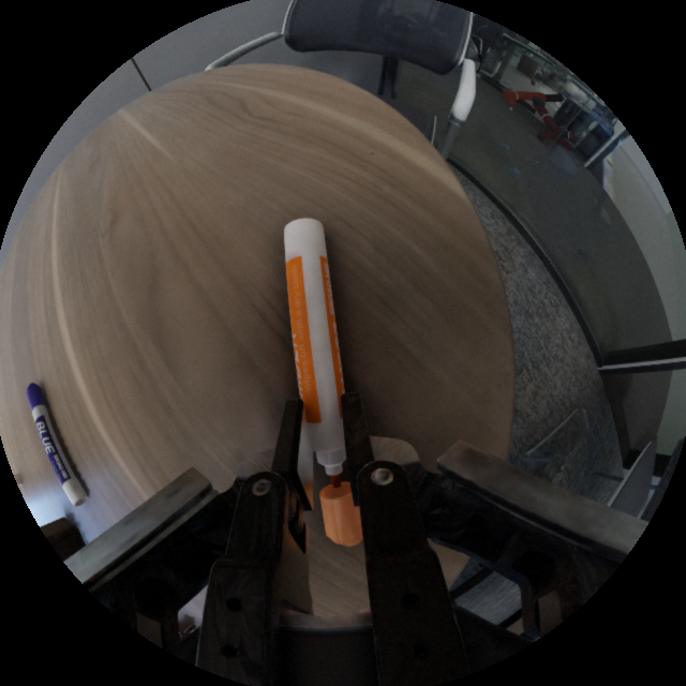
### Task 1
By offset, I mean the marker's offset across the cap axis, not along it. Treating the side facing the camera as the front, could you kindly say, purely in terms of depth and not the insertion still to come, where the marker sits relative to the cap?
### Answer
Behind it

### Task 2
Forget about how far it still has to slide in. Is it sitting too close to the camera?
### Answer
No

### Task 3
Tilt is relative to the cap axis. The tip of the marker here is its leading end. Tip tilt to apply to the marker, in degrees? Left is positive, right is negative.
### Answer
-4°

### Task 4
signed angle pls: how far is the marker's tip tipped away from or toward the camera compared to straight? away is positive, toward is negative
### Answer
+4°
